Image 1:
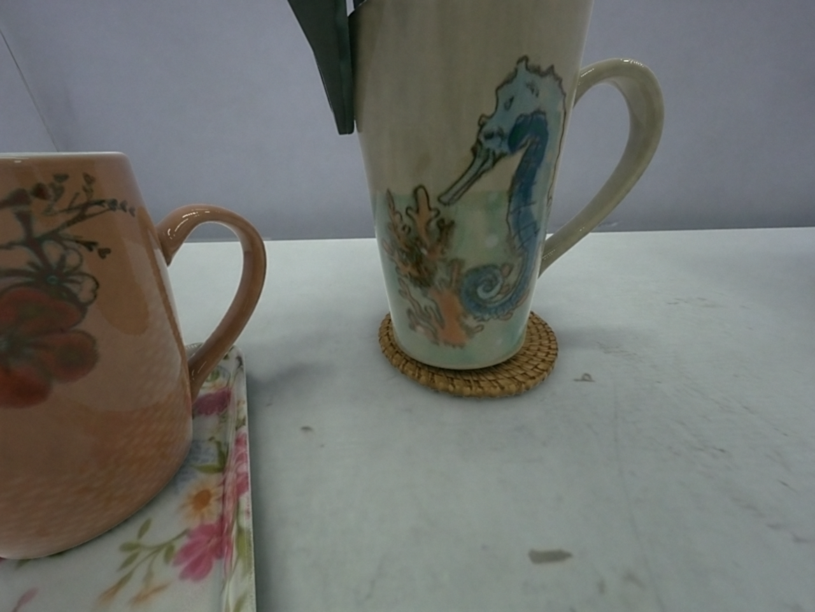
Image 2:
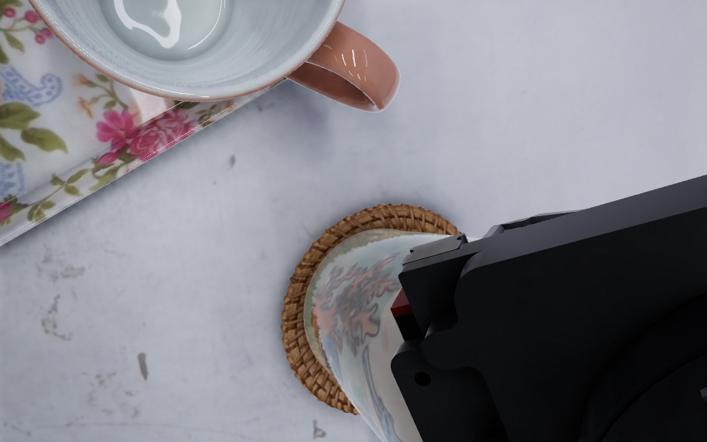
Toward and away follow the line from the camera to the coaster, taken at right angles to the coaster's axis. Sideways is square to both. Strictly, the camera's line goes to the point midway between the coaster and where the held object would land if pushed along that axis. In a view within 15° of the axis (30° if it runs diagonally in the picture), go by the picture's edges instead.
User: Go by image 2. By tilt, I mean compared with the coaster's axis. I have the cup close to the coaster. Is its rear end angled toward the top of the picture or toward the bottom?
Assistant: Top
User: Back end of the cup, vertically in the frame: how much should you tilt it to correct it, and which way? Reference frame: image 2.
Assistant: 4°, down
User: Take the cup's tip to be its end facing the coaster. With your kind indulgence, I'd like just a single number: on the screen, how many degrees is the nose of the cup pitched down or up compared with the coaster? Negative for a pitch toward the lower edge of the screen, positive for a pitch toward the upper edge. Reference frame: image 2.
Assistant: -4°
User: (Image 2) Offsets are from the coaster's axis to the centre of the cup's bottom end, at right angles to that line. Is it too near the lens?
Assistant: Yes
